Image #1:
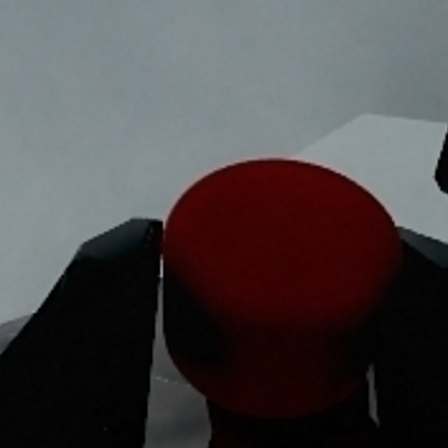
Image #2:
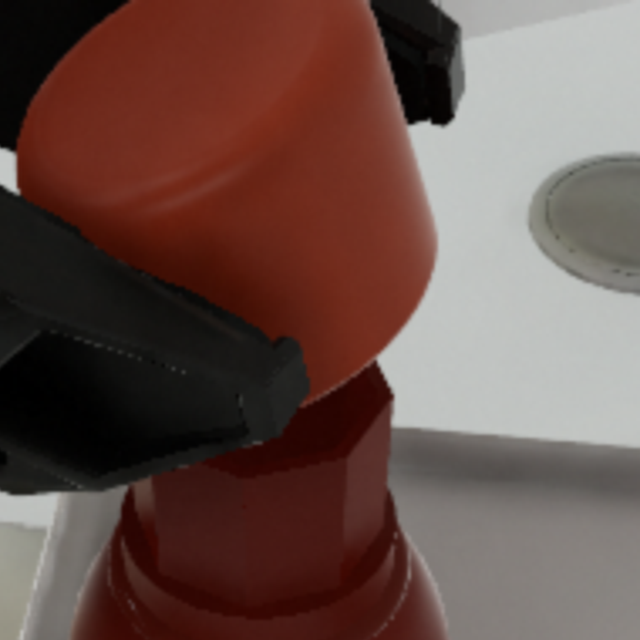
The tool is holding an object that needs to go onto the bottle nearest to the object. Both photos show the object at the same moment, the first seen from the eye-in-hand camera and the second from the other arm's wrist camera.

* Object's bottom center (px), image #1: [268, 327]
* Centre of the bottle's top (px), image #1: [285, 370]
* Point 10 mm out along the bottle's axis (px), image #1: [279, 315]
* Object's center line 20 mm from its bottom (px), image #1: [284, 230]
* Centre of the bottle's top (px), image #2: [259, 386]
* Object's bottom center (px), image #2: [272, 298]
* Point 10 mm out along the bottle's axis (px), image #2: [258, 283]
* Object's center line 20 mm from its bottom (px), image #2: [178, 74]
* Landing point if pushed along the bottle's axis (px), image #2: [272, 376]
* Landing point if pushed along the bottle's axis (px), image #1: [274, 369]
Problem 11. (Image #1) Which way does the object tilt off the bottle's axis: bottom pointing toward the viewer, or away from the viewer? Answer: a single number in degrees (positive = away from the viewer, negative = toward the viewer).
18
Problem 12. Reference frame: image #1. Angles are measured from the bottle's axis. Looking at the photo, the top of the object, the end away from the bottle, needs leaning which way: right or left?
left
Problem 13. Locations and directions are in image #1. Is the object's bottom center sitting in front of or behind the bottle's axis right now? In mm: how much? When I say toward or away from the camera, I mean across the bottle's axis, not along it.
0 mm
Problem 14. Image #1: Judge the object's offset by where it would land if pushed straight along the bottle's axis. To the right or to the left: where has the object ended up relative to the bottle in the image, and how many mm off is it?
To the left, 2 mm
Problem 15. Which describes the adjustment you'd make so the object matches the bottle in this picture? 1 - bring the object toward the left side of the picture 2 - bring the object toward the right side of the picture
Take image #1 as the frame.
2
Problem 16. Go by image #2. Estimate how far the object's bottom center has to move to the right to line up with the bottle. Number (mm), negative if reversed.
-1
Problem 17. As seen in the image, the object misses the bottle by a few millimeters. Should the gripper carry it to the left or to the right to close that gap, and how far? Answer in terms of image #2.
To the left, 1 mm
